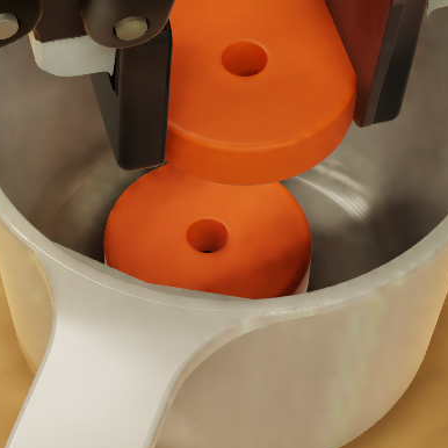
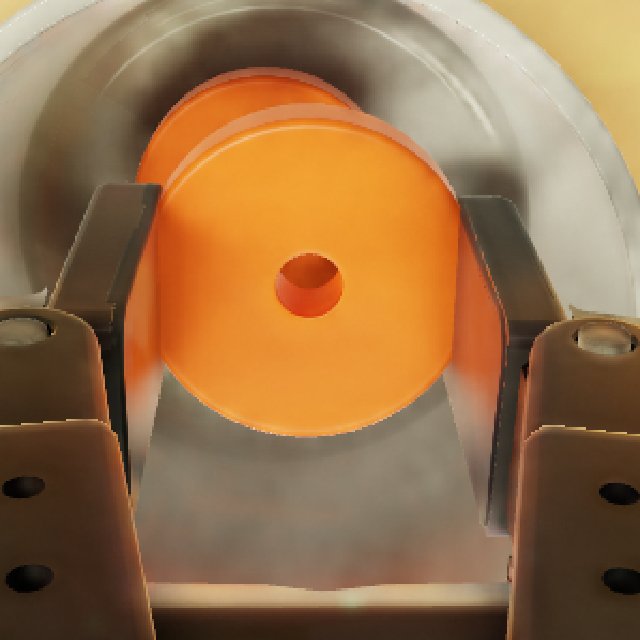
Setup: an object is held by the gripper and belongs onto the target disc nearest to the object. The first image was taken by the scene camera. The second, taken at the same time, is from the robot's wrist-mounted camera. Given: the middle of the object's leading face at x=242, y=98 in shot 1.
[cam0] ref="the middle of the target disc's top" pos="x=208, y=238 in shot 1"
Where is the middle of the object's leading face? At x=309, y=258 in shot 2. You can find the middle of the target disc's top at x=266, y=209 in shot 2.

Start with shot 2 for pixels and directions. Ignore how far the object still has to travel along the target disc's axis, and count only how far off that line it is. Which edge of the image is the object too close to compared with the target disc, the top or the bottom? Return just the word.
top
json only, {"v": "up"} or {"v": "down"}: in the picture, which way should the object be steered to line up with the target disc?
{"v": "down"}
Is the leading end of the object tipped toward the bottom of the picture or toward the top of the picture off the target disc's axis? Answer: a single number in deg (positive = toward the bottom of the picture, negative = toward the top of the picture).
-1
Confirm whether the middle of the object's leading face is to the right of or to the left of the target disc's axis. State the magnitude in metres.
0.0062 m right
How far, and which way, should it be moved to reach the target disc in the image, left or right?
6.2 mm left
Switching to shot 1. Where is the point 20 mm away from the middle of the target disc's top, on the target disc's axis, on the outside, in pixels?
x=210, y=168
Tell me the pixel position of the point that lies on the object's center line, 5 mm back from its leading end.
x=243, y=78
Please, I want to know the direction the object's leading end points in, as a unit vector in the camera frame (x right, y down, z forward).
[0.01, 0.59, 0.81]
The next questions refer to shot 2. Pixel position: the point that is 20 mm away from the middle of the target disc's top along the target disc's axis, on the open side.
x=260, y=249
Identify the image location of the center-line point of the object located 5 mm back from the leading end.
x=309, y=271
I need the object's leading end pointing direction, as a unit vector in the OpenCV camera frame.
[-0.08, -0.31, 0.95]
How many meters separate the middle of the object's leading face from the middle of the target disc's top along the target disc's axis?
0.0330 m
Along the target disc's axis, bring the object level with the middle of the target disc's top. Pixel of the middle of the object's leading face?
x=309, y=189
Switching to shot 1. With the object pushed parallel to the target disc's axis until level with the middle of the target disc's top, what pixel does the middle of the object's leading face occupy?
x=236, y=217
